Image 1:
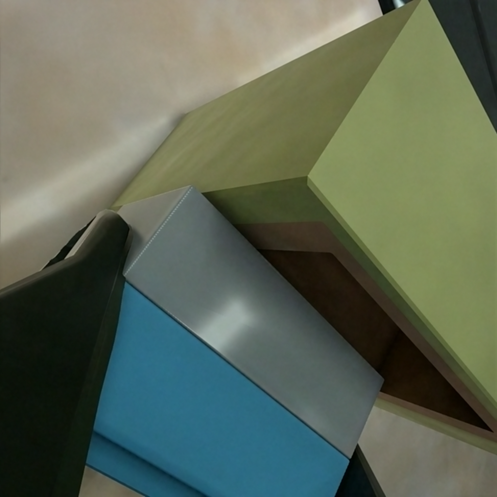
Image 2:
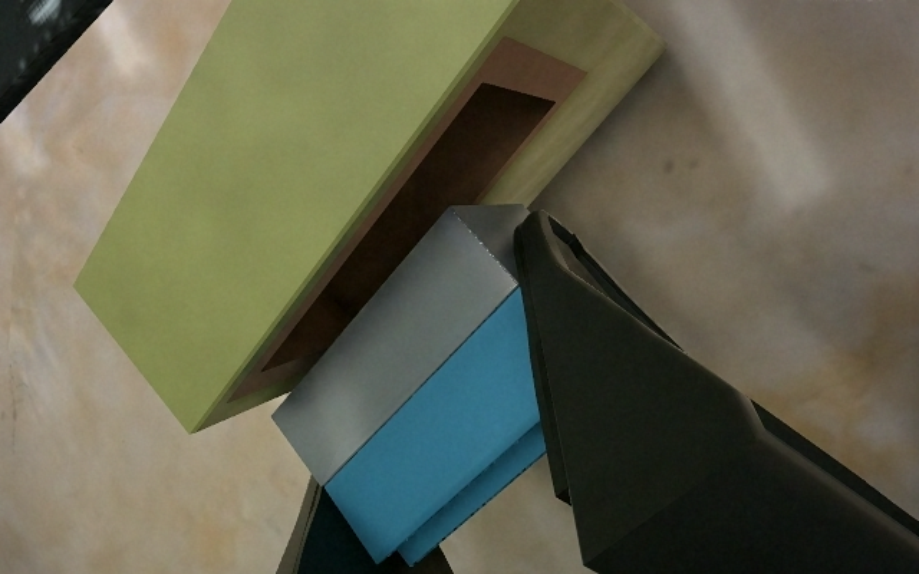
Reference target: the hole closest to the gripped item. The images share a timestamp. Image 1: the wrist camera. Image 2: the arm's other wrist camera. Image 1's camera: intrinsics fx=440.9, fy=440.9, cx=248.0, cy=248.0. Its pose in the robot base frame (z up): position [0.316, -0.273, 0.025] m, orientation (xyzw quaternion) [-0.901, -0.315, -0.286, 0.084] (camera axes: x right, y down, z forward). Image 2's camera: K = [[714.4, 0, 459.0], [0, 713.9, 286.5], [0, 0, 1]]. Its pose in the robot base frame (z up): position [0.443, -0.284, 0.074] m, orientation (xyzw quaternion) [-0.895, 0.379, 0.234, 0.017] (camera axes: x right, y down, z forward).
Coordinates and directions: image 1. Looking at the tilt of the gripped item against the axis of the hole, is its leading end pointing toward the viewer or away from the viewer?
Away
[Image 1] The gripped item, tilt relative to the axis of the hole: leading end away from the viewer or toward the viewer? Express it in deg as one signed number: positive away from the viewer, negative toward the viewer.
3.6
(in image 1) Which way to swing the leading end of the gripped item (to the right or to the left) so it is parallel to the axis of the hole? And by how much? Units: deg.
Right, 1.0 degrees
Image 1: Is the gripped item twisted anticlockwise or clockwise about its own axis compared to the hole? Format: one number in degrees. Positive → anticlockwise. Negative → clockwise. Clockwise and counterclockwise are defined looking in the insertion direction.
0.8
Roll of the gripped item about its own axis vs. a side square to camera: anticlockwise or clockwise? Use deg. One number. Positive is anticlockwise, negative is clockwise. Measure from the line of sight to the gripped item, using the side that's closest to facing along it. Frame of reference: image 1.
-32.7
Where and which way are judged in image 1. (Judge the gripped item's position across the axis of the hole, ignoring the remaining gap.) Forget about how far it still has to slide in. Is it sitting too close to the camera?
Yes
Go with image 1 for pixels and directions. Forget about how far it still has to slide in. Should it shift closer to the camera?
No
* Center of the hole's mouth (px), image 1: (357, 341)
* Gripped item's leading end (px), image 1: (255, 293)
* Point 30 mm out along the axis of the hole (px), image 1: (292, 469)
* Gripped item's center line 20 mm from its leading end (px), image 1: (208, 371)
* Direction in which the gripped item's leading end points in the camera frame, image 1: [0.50, -0.77, 0.39]
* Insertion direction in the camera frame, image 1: [0.52, -0.79, 0.33]
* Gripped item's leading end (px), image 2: (395, 309)
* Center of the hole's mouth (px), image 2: (410, 235)
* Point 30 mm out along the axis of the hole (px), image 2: (520, 352)
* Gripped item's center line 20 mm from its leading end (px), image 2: (454, 381)
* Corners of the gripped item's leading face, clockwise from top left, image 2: (449, 204), (522, 202), (358, 382), (269, 416)
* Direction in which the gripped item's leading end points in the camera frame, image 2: [-0.63, -0.74, 0.25]
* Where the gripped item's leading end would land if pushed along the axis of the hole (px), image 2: (386, 298)
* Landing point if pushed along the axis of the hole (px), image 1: (262, 281)
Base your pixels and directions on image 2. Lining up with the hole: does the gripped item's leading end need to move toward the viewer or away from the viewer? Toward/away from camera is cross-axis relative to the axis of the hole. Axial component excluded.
Toward
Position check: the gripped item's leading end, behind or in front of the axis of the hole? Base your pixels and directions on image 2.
Behind
